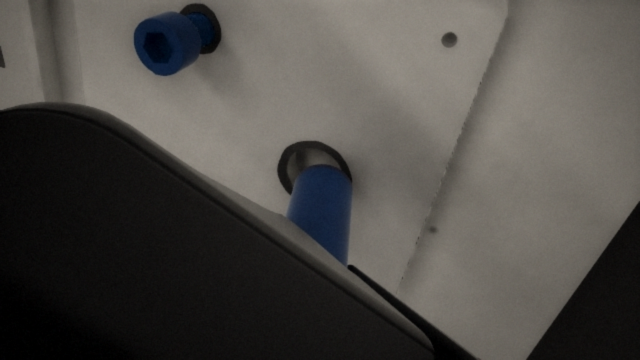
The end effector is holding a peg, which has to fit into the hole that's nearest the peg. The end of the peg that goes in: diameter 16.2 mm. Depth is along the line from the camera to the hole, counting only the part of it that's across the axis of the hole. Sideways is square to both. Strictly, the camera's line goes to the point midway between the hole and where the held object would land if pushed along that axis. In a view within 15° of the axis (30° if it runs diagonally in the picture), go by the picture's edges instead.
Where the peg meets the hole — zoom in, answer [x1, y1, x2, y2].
[250, 120, 390, 260]
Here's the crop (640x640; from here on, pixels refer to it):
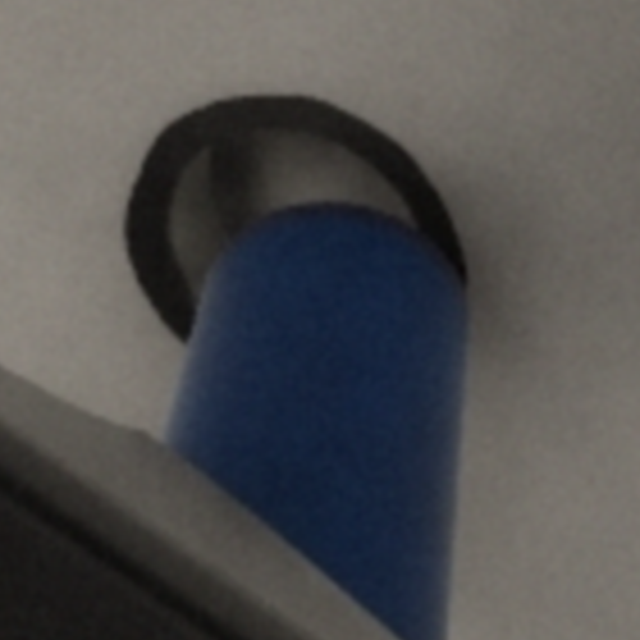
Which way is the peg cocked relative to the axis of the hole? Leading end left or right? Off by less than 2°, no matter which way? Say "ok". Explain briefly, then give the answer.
Leading end at (336, 315)
20 mm back along its center line: (299, 517)
If it were straight, that would be at (222, 508)
The difference has a component of 69.7 px right
At about 19.11 px/mm, that's 69.7 / 19.11 = 3.6 mm
Its rear end leans asin(3.6 / 20) = 10° that way, so its leading end points left
Answer: Left
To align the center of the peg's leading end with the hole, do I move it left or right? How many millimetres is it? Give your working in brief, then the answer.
Leading end at (336, 315), hole at (293, 253)
Gap along the axis ≈ 4.2 mm
Pushed straight in, it lands at (356, 280)
Its miss has a component of 67.7 px right
Scale that way ≈ 16.14 px/mm
Offset = 67.7 / 16.14 = 4.2 mm
Answer: Left, 4.2 mm
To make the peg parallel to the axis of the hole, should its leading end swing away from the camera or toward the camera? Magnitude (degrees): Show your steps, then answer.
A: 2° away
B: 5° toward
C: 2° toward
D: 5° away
Leading end at (336, 315)
20 mm back along its center line: (299, 517)
If it were straight, that would be at (222, 508)
The difference has a component of 28.0 px toward the camera
At about 14.36 px/mm, that's 28.0 / 14.36 = 1.9 mm
Its rear end leans asin(1.9 / 20) = 5° that way, so its leading end points away from the camera
Answer: B
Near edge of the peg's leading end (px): (397, 213)
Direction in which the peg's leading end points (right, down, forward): [0.10, -0.51, 0.85]
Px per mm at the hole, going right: 16.1
